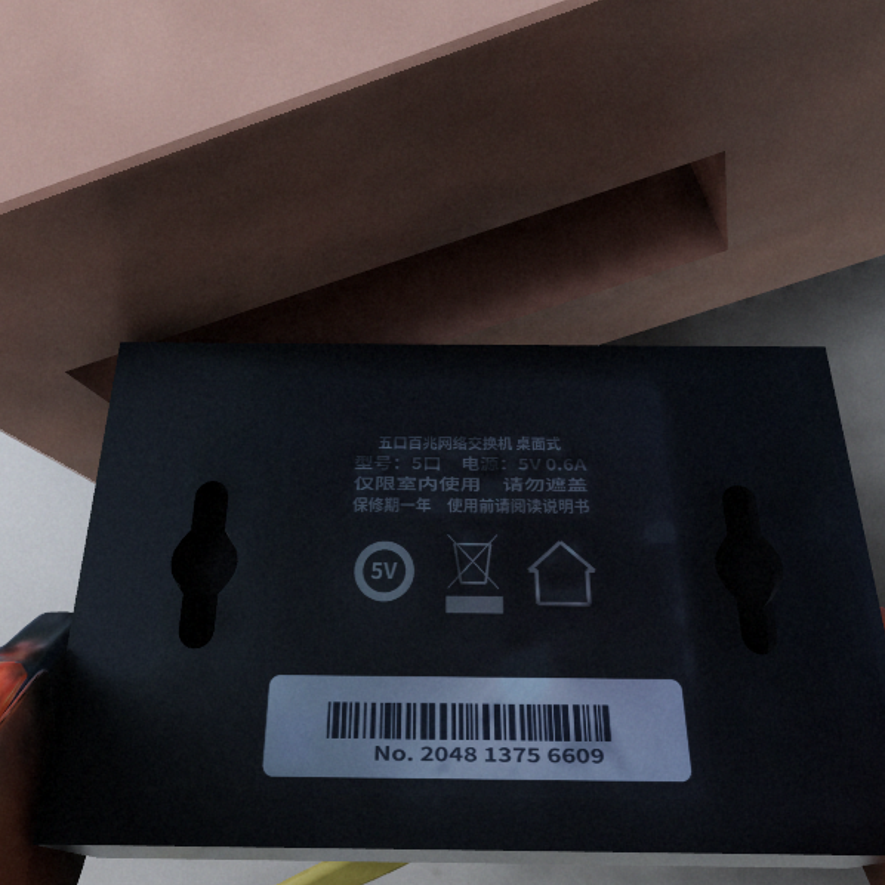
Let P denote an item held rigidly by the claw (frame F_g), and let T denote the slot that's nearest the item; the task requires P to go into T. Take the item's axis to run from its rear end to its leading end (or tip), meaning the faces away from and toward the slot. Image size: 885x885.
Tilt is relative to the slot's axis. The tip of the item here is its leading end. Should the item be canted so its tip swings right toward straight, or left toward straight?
Left
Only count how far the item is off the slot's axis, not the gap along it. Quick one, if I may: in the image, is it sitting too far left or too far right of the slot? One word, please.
right
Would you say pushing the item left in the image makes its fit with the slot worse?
No
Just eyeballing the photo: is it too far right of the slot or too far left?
It's too far right.
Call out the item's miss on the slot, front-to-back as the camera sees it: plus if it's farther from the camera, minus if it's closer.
+4 mm
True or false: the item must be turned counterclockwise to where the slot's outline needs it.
True
